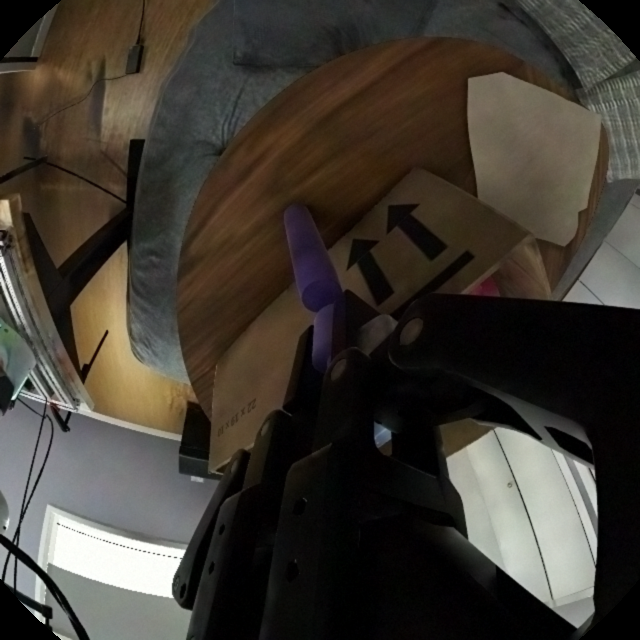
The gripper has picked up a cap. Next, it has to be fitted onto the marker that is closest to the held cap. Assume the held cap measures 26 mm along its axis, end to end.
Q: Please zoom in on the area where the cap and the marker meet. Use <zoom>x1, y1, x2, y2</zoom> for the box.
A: <zoom>270, 230, 390, 350</zoom>
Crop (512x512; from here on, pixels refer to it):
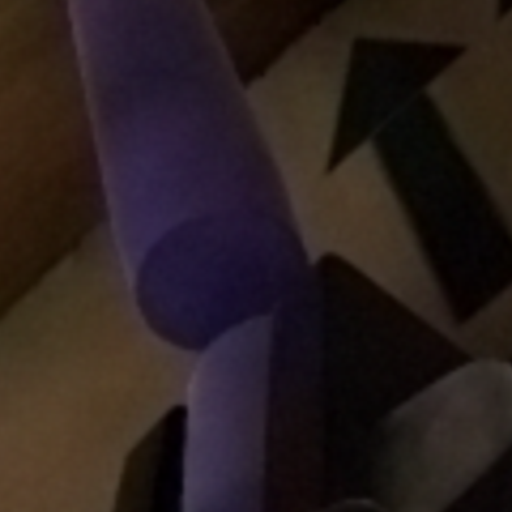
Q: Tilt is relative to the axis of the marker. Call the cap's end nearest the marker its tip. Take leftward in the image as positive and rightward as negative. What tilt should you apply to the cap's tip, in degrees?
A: 6°
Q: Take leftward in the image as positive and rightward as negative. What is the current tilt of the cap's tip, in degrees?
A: -6°
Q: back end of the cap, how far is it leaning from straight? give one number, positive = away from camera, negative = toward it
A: -6°
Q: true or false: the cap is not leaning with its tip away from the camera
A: false
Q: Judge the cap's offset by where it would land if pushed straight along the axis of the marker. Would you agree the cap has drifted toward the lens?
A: No
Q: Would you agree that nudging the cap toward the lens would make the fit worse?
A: No
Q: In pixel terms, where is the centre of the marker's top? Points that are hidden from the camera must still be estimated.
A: [223, 285]
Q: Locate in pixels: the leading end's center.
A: [281, 386]
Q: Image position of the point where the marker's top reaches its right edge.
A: [310, 259]
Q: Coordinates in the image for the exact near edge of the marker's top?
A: [200, 213]
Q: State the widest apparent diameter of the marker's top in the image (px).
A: 181 px
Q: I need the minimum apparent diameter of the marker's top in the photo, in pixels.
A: 142 px
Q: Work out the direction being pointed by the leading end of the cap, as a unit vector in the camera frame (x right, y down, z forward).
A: [-0.04, -0.60, 0.80]
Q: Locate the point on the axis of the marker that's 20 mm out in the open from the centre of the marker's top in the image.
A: [267, 445]
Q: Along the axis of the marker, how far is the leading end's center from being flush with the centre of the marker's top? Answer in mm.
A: 7.4 mm
